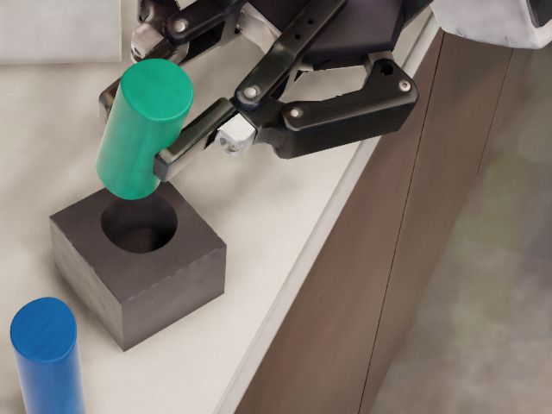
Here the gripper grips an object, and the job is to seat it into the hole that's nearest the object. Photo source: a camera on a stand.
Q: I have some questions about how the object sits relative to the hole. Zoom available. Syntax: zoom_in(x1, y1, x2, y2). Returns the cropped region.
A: zoom_in(0, 0, 320, 320)
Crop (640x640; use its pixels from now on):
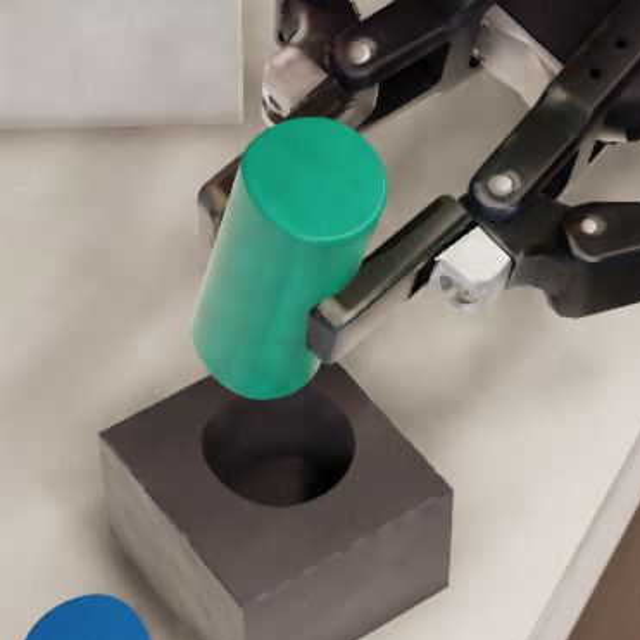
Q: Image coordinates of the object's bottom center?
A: [257, 340]
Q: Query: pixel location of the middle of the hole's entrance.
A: [278, 444]
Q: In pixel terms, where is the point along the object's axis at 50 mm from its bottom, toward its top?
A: [302, 213]
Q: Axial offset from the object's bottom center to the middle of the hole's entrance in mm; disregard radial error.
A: 33.4 mm
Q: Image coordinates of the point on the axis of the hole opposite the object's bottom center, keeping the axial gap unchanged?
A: [275, 344]
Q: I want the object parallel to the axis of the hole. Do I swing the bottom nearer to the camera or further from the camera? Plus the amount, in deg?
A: nearer, 11.4°
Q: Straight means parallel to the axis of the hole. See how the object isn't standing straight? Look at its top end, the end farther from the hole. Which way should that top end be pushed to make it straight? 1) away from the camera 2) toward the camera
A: 1
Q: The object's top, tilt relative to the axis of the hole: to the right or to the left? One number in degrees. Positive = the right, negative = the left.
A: 11.1
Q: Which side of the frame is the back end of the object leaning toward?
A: Right
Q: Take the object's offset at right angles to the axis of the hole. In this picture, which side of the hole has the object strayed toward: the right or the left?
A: It has strayed toward the left.
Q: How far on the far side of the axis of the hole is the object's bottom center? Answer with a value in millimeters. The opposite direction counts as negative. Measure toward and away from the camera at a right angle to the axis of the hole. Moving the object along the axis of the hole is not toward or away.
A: 1.1
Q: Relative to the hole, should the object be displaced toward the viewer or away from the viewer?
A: Toward the viewer
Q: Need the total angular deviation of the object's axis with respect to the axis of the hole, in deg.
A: 15.9°
